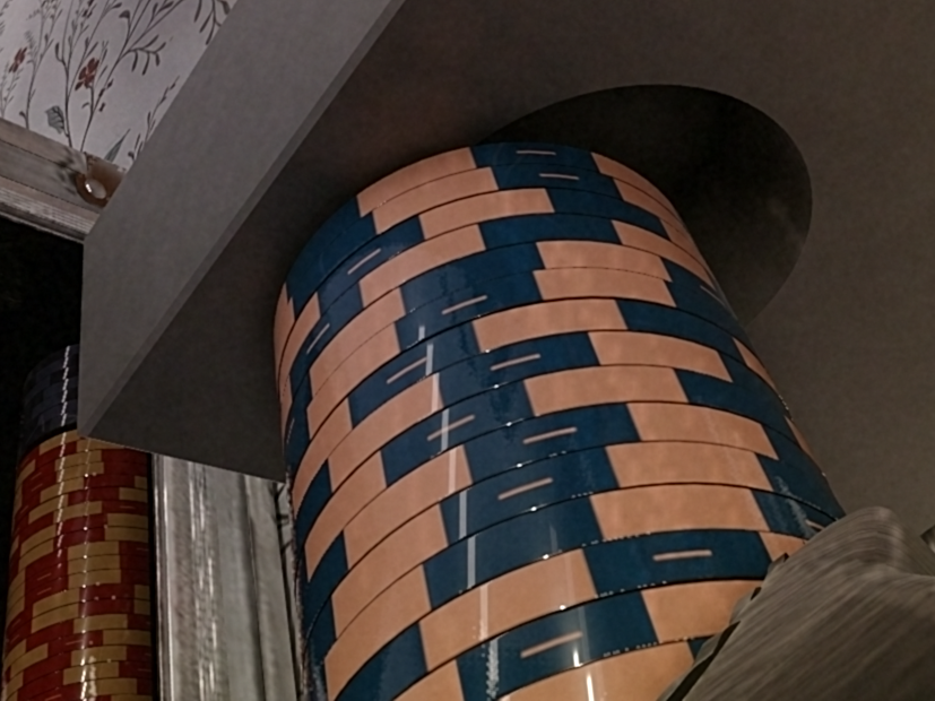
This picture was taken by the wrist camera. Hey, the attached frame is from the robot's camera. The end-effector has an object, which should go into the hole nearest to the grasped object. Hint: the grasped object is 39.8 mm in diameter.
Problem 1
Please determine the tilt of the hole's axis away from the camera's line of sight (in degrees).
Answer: 48°

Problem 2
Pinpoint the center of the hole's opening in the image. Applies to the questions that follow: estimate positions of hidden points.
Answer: (603, 263)

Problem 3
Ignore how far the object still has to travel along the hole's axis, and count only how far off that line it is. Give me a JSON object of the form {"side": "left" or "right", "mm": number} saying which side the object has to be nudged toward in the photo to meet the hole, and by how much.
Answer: {"side": "right", "mm": 11.7}

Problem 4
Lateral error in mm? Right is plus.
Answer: -11.7 mm

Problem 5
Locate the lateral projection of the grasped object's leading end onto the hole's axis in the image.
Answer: (613, 288)

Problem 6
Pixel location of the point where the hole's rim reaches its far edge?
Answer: (638, 387)

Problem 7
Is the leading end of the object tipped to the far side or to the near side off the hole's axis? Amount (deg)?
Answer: far side, 7°

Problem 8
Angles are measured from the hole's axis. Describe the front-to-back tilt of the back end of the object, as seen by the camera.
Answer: Leaning toward the camera

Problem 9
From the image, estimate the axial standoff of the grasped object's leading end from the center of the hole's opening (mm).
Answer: 3.3 mm

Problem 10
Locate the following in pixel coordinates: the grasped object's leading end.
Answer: (491, 324)

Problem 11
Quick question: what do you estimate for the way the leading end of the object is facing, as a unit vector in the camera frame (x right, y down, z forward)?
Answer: [-0.19, -0.61, 0.77]

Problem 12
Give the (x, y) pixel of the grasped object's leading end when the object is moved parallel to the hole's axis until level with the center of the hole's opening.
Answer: (484, 299)

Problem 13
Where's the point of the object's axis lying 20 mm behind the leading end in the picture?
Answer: (541, 487)

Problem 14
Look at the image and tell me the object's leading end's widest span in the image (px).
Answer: 433 px

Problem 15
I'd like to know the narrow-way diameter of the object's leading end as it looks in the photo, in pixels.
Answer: 320 px
